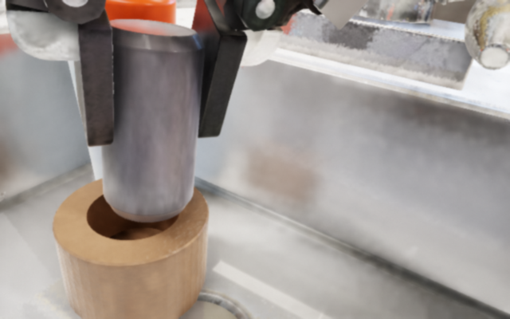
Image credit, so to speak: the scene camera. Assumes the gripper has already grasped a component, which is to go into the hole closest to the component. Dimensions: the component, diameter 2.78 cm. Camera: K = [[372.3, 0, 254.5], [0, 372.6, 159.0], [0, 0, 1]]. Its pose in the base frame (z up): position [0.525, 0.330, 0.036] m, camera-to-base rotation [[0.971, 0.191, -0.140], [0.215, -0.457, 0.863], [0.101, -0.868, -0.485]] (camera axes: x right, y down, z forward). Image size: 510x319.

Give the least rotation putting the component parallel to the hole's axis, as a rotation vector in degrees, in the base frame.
[3, -2, 0]
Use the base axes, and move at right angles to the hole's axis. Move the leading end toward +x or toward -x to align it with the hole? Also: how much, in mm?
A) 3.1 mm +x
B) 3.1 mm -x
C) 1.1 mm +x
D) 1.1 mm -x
B
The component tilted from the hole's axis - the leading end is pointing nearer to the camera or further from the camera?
Nearer
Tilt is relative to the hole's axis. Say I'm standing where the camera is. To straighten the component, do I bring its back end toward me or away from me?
Toward
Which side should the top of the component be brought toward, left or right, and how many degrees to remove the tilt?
Left, 3.2°
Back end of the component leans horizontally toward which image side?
Right
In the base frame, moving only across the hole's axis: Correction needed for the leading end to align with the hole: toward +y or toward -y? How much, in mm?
-y, 4.0 mm
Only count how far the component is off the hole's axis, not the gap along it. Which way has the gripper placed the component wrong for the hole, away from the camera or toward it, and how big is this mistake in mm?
Away from the camera, 2.0 mm.
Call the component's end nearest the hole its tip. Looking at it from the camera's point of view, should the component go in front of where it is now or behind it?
front
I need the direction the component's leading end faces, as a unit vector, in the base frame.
[-0.03, -0.05, -1.00]
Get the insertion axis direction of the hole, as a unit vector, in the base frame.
[0.00, 0.00, -1.00]
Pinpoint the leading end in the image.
(149, 200)
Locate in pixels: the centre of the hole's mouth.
(134, 210)
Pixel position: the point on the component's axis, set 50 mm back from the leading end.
(153, 43)
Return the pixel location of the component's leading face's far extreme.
(147, 180)
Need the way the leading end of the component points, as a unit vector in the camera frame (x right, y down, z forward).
[-0.15, 0.88, 0.44]
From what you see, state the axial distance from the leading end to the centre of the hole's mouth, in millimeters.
1.9 mm
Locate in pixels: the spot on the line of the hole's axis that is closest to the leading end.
(134, 205)
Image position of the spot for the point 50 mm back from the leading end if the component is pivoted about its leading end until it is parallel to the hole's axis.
(142, 44)
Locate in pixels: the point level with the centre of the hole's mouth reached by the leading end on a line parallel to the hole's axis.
(149, 205)
